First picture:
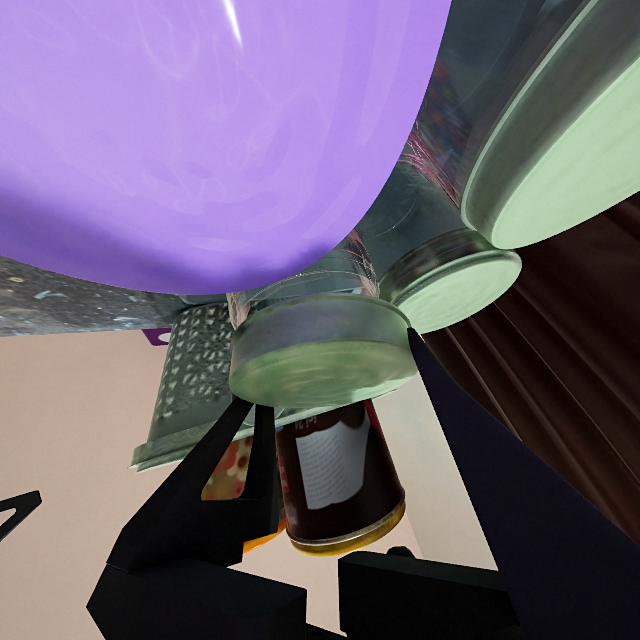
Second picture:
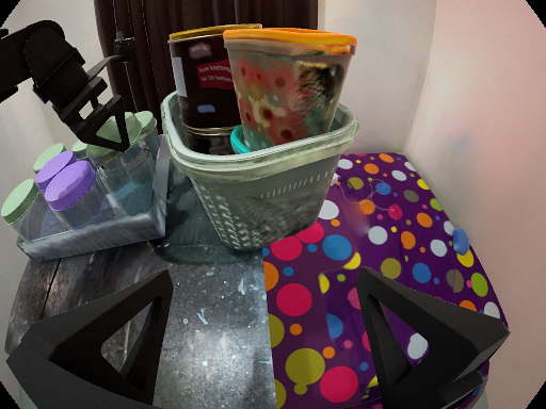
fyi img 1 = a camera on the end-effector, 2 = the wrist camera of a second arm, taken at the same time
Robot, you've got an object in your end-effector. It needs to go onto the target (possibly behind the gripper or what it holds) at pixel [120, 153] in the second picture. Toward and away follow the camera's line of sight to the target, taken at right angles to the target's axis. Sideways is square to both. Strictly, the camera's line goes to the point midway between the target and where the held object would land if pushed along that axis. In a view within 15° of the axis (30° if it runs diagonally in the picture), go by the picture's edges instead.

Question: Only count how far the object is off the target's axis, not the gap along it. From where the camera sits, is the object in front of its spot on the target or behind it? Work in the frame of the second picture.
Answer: behind
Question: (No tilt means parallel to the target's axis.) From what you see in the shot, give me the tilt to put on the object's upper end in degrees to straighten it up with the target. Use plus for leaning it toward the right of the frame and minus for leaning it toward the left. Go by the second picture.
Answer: 12.2°
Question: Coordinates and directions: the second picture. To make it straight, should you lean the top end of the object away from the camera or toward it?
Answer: away
